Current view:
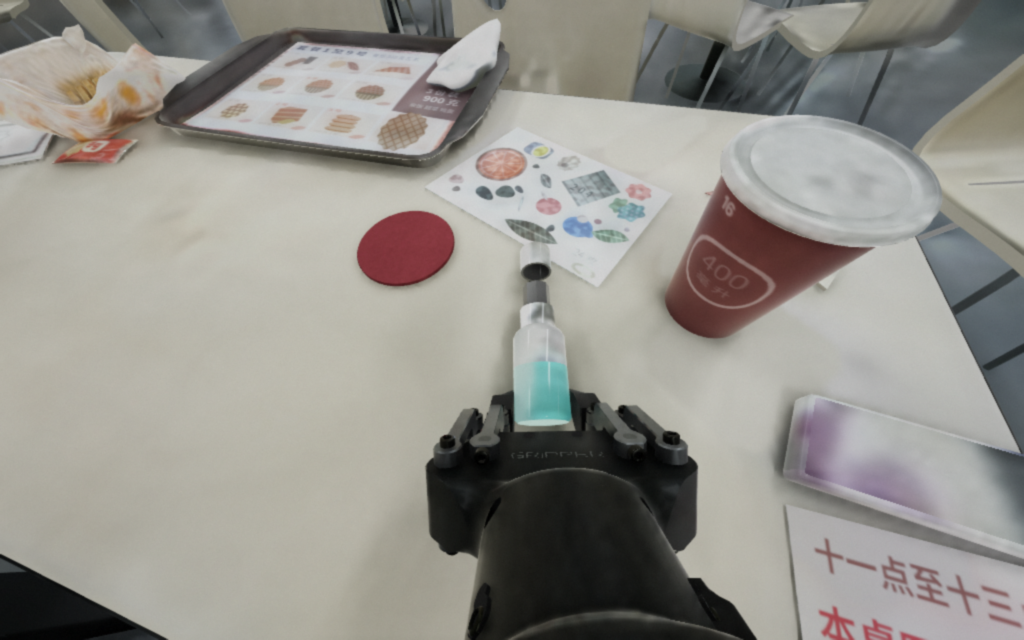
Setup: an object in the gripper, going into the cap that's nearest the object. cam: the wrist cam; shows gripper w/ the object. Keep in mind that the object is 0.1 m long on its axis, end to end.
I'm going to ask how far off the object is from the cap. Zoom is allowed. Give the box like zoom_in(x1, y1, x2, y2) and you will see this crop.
zoom_in(440, 200, 620, 380)
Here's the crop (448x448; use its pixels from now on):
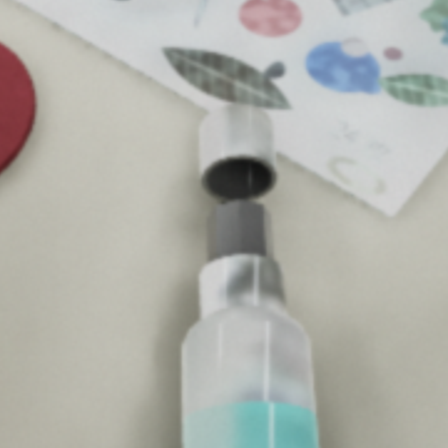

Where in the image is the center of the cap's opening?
(239, 179)

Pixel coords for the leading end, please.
(238, 216)

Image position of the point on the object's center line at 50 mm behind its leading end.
(246, 370)

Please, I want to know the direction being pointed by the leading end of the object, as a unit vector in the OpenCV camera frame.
[-0.01, -0.91, 0.42]

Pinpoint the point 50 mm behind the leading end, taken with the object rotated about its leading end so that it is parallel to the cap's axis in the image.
(246, 364)

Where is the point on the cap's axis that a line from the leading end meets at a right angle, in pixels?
(241, 228)

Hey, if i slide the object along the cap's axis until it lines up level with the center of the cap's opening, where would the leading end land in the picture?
(236, 167)

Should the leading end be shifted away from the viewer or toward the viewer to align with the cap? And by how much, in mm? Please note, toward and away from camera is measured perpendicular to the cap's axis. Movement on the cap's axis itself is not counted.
away, 6.7 mm

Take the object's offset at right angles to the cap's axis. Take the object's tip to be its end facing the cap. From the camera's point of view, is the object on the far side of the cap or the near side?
The near side

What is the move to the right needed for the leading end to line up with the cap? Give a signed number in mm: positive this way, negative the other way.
0.8

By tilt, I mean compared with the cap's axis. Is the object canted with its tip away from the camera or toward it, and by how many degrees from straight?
Tip toward the camera, 5°

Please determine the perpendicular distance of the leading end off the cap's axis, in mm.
6.7 mm
